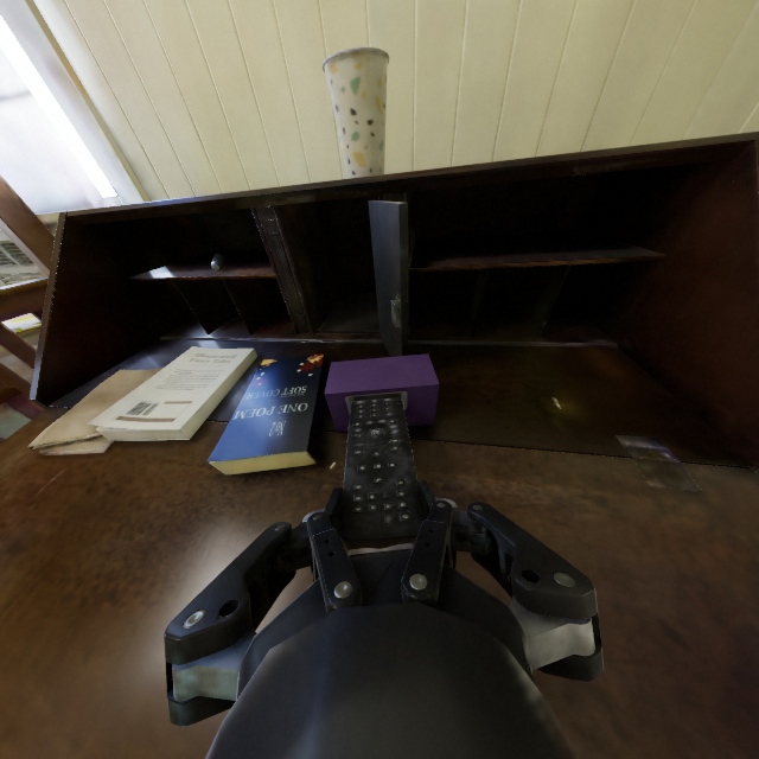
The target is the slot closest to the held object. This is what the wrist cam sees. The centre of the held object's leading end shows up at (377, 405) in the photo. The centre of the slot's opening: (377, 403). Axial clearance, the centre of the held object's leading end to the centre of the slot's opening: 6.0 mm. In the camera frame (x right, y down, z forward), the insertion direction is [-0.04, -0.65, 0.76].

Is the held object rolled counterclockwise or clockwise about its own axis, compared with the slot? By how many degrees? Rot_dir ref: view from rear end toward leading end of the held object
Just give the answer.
clockwise, 1 degree

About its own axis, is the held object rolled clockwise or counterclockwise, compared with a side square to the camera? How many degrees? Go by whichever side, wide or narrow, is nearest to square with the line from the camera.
counterclockwise, 2 degrees

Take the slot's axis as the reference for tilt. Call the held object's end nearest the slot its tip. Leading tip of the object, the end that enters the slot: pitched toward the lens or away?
Away

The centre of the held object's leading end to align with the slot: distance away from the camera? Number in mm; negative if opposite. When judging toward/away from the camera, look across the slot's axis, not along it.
+3

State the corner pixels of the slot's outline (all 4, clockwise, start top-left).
(348, 397), (403, 392), (403, 409), (352, 414)

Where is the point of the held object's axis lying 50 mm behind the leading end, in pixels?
(378, 441)

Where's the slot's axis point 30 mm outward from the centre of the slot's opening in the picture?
(377, 423)

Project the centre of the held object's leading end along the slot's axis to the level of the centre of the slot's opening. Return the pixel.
(376, 402)
